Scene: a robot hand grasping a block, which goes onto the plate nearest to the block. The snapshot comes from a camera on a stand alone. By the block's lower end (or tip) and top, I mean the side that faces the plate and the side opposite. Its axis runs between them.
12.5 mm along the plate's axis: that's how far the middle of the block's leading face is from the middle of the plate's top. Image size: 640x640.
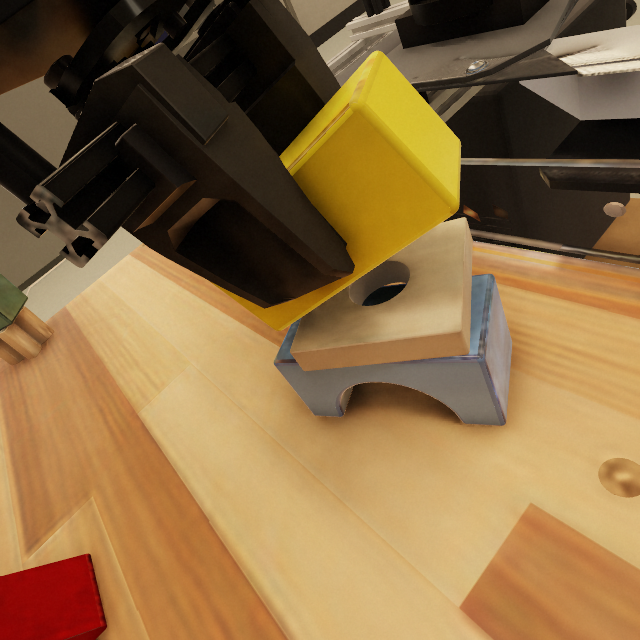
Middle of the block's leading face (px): [362, 248]
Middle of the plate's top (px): [379, 282]
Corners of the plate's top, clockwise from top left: [323, 250], [466, 215], [463, 330], [286, 353]
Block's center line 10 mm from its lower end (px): [334, 222]
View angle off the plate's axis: 53.7°
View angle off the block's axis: 70.1°
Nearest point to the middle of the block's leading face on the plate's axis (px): [362, 246]
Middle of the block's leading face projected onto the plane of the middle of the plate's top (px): [380, 283]

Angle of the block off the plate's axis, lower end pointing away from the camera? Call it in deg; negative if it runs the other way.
-10.2

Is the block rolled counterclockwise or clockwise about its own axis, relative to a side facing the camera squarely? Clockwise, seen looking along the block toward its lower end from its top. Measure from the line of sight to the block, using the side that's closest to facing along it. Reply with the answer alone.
Clockwise
